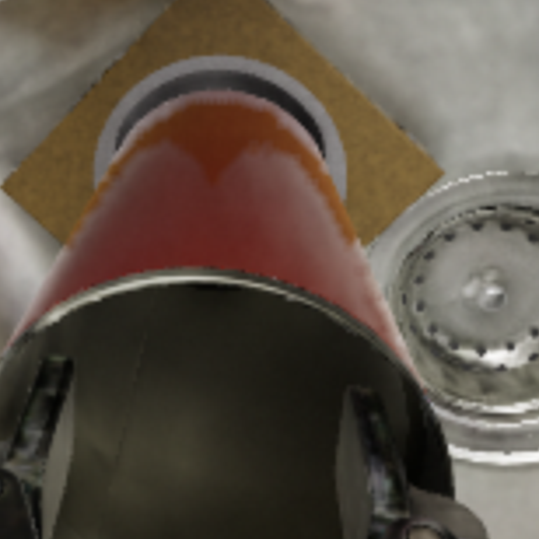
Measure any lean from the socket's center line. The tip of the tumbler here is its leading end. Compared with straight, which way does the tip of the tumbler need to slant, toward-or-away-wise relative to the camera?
Away from the camera

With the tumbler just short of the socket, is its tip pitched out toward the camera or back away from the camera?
Out toward the camera

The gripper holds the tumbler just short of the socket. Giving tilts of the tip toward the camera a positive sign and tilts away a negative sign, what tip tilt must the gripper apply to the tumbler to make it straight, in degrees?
-4.6°
